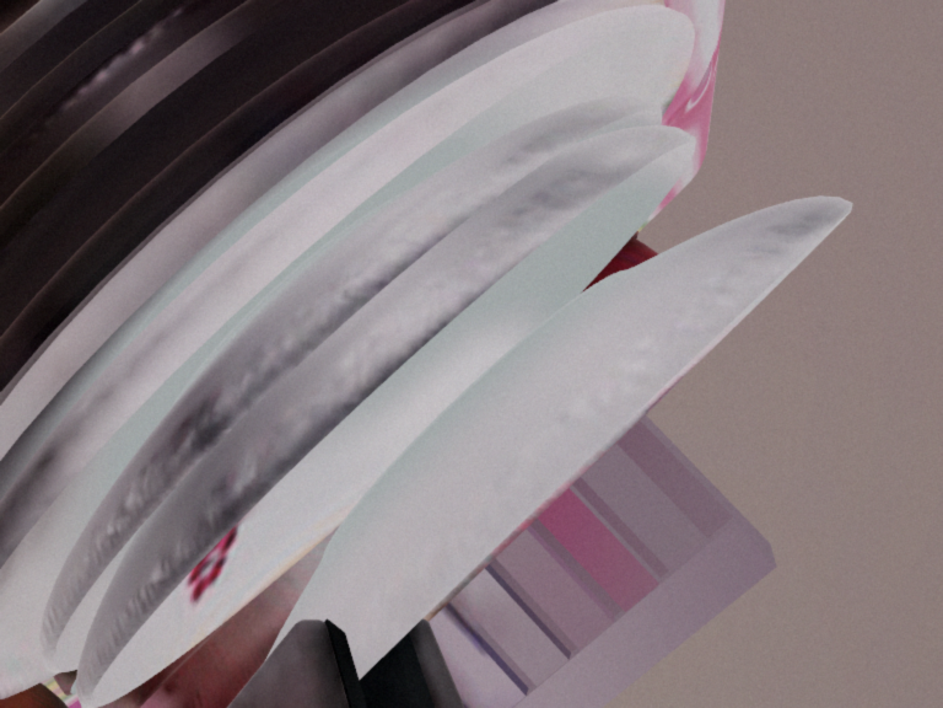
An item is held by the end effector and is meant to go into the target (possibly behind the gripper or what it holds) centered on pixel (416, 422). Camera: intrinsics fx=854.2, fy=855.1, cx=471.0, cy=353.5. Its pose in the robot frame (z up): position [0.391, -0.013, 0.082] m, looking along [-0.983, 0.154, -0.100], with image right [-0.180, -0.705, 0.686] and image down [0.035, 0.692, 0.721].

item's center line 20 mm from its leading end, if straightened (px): (550, 492)
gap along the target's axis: 0.92 cm
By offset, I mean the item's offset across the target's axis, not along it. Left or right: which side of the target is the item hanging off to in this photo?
right
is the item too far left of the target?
no
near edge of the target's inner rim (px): (365, 394)
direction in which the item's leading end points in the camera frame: [-0.68, -0.71, 0.19]
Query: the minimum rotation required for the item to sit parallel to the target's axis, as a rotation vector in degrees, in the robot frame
[-1, -5, 0]
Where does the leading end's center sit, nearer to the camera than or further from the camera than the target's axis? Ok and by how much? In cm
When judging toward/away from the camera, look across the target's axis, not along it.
Can't tell exactly from this view: probably between 0.20 cm nearer and 1.00 cm further. A closer look or another angle would help.
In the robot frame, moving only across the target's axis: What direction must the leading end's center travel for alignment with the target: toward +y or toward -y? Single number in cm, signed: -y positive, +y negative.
-0.98
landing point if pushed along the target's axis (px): (452, 388)
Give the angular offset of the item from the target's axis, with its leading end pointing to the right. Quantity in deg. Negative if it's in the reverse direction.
0
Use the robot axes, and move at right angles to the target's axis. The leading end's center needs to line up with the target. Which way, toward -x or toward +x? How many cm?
+x, 0.27 cm
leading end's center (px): (483, 420)
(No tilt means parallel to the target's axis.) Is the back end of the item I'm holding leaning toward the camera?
Yes.
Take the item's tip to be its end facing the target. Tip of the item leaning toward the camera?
No
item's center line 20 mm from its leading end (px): (550, 492)
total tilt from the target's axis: 5°
